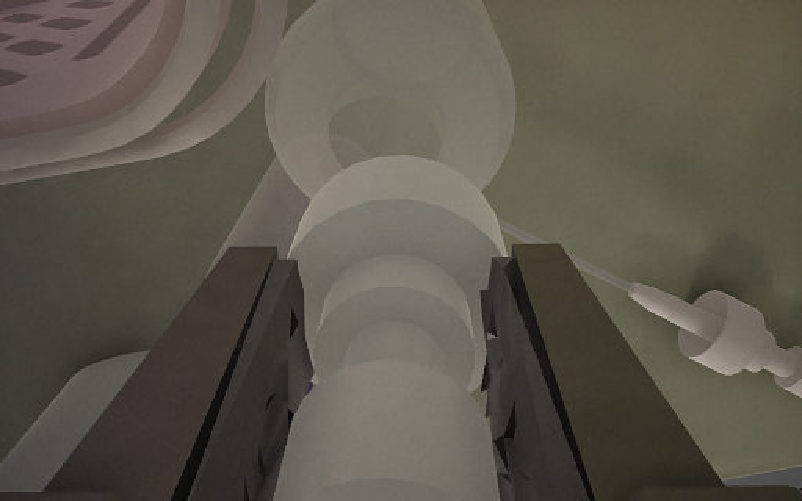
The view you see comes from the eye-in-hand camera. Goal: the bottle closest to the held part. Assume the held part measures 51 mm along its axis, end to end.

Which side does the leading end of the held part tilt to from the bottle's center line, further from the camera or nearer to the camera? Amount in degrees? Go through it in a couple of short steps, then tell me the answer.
If it were straight, the held part would be seen about 25° from end-on
It's seen about 26° from end-on
Its rear end leans 26 - 25 = 1° further from the camera, so its leading end points nearer to the camera
Final answer: 1° nearer
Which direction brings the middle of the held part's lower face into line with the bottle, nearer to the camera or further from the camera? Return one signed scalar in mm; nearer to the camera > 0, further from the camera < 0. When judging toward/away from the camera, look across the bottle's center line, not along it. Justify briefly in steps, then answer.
Leading end at [399, 252], bottle at [385, 132]
Gap along the axis ≈ 40.2 mm
Pushed straight on, it lands at [409, 151]
Its miss has a component of 15.4 px further from the camera
Scale that way ≈ 5.77 px/mm
Offset = 15.4 / 5.77 = 2.7 mm
Final answer: 2.7
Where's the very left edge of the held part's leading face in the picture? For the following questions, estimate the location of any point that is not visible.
[296, 238]
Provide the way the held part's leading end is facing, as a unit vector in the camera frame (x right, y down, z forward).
[0.03, -0.43, 0.90]
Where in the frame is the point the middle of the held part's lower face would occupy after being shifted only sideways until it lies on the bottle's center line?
[366, 227]
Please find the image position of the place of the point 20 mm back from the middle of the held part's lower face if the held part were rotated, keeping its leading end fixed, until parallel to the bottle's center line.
[391, 339]
